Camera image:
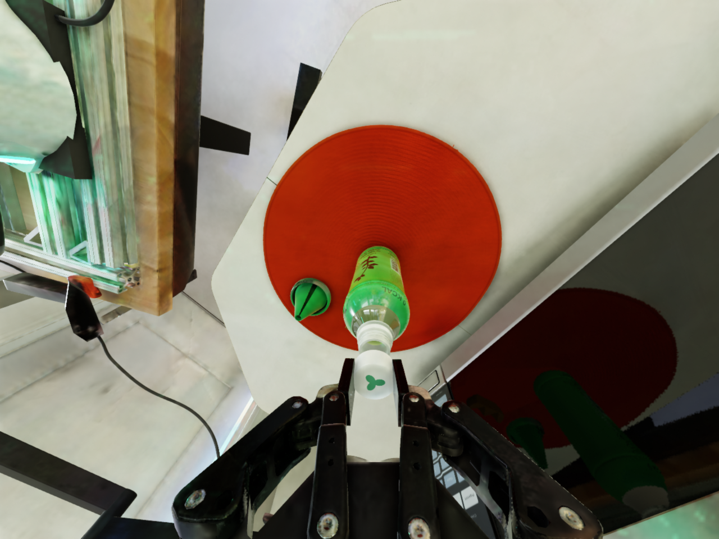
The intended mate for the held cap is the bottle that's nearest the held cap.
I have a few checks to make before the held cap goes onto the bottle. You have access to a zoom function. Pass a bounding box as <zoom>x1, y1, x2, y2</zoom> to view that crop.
<zoom>320, 320, 420, 420</zoom>
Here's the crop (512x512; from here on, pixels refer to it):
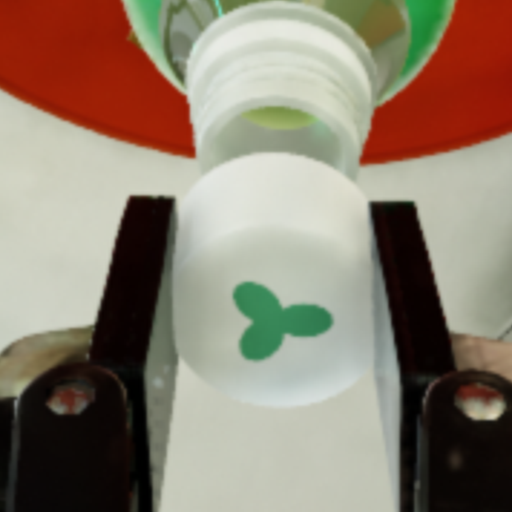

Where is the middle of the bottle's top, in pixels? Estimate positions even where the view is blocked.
[277, 162]

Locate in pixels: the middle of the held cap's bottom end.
[276, 238]

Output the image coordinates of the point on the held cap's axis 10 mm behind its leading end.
[276, 287]

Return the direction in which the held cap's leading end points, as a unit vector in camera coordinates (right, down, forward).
[0.06, -0.27, 0.96]

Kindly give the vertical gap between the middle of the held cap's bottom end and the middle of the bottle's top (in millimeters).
12

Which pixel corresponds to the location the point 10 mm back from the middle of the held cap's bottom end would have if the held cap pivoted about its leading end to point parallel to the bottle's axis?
[273, 293]

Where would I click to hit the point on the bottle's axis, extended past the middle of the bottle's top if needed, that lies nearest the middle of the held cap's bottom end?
[275, 219]

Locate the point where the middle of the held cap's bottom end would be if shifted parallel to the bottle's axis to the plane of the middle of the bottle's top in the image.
[278, 181]

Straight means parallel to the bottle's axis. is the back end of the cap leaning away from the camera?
no

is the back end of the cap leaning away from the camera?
no

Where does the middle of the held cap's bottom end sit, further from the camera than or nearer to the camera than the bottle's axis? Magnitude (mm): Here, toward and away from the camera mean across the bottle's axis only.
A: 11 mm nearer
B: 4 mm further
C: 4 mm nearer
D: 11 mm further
B

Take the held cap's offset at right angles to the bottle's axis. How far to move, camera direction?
4 mm toward the camera.

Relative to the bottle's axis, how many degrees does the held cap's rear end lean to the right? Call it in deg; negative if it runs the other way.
2
